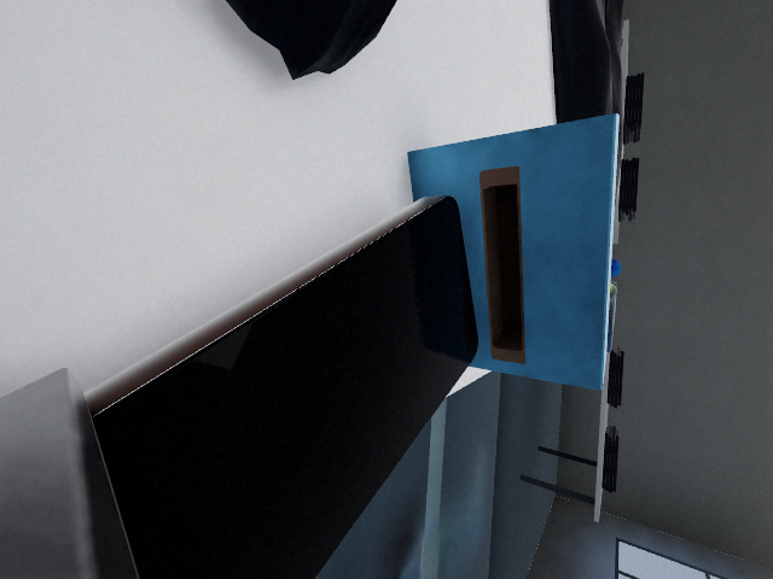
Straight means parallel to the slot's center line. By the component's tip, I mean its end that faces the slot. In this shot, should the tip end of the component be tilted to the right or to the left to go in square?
It should be tilted to the left.

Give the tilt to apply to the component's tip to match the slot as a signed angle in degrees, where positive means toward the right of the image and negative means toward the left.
-4.5°

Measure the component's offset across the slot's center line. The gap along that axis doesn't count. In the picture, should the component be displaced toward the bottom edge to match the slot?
Yes

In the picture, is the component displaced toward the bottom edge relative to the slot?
No

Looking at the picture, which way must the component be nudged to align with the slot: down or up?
Down

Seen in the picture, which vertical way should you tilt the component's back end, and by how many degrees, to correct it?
Up, 9.1°

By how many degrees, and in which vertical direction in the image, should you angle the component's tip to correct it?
9.1° down

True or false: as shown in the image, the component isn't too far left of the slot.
False

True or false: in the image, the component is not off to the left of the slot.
False

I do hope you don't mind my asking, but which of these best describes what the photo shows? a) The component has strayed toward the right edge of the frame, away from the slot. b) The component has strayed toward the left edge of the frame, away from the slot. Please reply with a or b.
b
